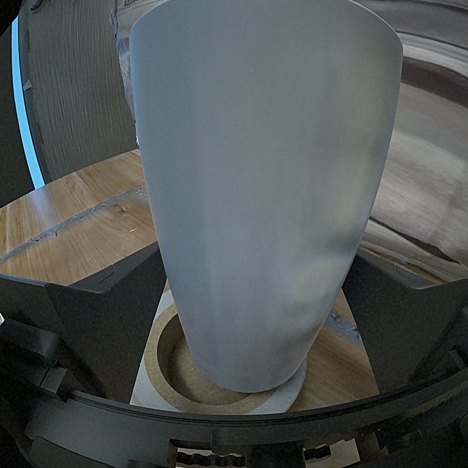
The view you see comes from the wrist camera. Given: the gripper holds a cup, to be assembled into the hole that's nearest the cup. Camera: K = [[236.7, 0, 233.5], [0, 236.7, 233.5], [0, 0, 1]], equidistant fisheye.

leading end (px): (247, 342)
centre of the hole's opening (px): (215, 348)
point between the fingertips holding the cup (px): (250, 251)
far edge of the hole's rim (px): (220, 301)
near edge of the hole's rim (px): (208, 404)
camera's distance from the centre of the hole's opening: 16.0 cm
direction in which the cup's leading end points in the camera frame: [-0.02, 0.88, 0.48]
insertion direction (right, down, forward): [-0.04, 0.77, 0.63]
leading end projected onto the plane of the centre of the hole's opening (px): (246, 347)
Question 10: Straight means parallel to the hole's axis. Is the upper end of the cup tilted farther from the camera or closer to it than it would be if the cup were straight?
farther
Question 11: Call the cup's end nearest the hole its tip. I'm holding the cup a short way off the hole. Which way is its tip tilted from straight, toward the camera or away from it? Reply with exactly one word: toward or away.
toward
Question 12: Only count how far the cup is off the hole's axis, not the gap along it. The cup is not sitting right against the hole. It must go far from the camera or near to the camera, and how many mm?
Near to the camera, by 3 mm.
